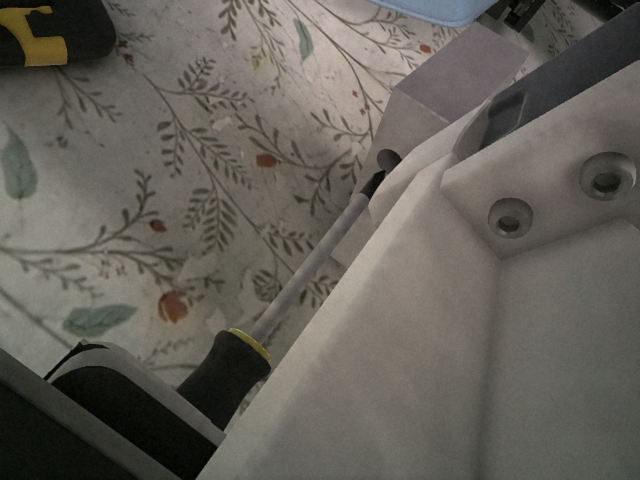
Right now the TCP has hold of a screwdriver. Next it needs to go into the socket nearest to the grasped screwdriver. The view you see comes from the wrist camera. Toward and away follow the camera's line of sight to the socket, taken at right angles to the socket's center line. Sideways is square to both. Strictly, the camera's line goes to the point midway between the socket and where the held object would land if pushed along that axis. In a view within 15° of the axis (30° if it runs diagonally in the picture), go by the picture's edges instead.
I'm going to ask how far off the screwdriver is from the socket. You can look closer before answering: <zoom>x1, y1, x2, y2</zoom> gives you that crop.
<zoom>310, 130, 410, 230</zoom>
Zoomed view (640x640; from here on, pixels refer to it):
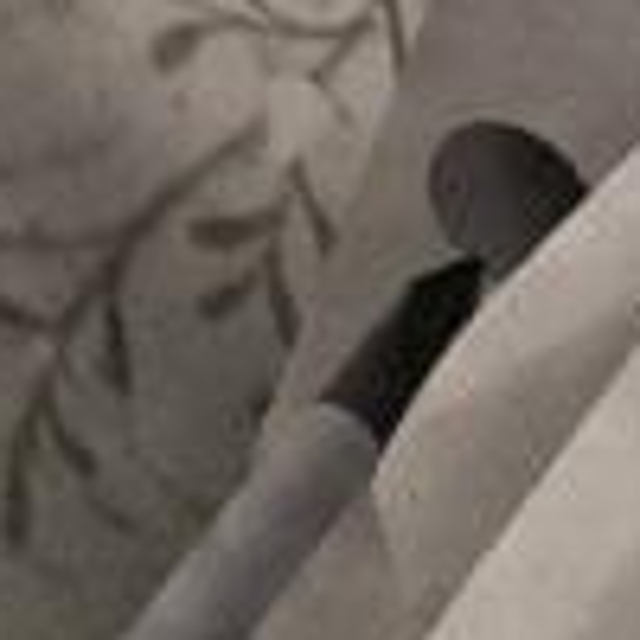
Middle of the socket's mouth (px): (511, 207)
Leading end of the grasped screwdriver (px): (476, 262)
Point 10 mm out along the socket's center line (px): (414, 300)
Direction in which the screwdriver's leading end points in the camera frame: [0.56, -0.71, 0.42]
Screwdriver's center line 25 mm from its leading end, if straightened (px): (222, 509)
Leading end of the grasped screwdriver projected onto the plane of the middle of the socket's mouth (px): (485, 254)
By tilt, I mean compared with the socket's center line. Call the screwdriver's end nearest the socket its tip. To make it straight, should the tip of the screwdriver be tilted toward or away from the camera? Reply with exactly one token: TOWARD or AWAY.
AWAY
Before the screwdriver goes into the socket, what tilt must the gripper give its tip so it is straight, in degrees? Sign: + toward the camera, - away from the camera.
-7.6°
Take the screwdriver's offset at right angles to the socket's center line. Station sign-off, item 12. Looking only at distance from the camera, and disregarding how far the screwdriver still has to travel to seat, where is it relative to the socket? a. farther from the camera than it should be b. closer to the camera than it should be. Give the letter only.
a
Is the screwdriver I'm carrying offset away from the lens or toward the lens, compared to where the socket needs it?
It's offset away from the lens.
